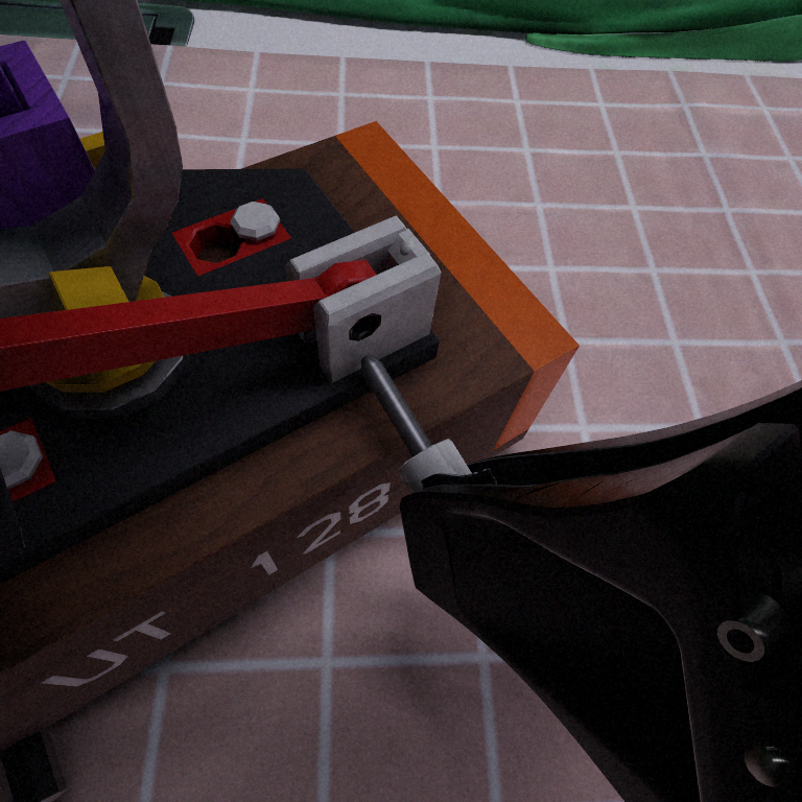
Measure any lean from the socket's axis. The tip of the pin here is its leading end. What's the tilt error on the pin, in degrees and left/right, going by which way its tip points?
4° right
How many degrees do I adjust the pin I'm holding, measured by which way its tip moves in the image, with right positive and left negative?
-4°
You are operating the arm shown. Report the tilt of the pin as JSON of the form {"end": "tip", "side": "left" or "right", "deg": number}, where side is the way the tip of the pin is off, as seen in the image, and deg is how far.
{"end": "tip", "side": "right", "deg": 4}
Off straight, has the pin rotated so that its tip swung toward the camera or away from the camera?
Toward the camera
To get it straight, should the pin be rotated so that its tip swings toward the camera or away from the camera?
Away from the camera
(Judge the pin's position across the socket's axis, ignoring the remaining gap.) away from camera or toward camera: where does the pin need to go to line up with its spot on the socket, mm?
toward camera, 9 mm
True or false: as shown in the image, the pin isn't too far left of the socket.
False
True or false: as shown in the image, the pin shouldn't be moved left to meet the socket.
True
